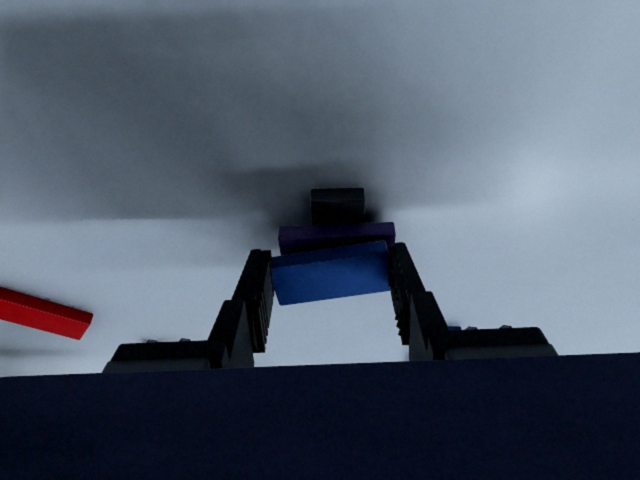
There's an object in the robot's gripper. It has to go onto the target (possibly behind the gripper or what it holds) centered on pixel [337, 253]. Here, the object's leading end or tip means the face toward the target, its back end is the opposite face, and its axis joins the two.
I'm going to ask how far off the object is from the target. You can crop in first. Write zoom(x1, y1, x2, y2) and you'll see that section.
zoom(220, 140, 480, 400)
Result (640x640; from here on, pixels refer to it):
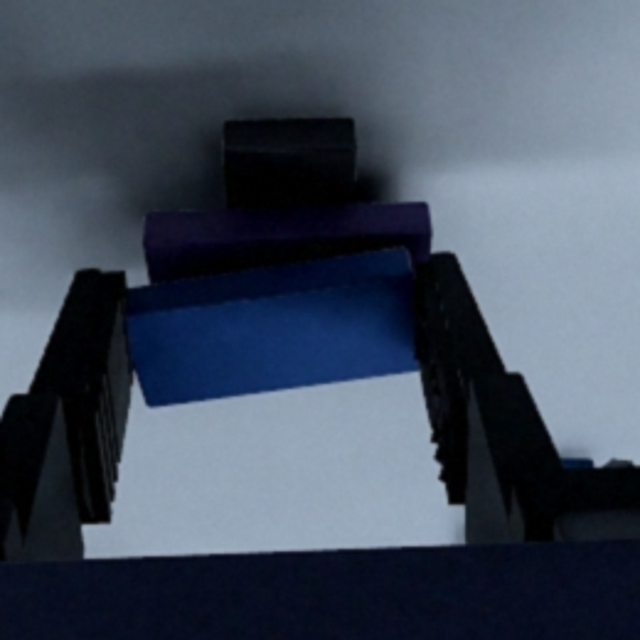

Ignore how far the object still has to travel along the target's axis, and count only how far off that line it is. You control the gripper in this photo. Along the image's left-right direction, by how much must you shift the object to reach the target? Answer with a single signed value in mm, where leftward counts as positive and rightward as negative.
-2.6 mm

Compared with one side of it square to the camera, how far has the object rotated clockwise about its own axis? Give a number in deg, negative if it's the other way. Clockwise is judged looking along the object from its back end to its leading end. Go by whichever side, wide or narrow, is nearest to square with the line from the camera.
-9

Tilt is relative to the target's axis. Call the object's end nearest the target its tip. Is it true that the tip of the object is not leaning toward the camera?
Yes

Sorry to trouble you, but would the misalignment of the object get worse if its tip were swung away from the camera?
Yes

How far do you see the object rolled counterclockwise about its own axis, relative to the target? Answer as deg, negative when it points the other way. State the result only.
8

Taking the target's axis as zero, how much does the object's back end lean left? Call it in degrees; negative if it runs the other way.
0

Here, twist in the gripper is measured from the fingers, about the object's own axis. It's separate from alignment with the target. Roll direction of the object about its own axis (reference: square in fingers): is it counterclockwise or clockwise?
Counterclockwise

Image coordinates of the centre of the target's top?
(288, 279)

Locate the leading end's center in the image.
(272, 315)

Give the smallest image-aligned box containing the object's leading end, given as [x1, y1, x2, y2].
[118, 243, 420, 380]

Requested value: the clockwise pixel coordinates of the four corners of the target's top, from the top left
(139, 242), (435, 232), (426, 313), (154, 322)

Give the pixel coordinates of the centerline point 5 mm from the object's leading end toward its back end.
(273, 337)

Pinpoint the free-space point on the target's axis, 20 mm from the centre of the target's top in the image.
(292, 389)

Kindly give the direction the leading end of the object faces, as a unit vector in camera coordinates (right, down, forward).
[0.00, -0.61, 0.79]

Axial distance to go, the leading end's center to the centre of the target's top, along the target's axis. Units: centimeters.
0.54 cm

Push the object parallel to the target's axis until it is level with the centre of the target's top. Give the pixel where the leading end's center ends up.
(271, 286)
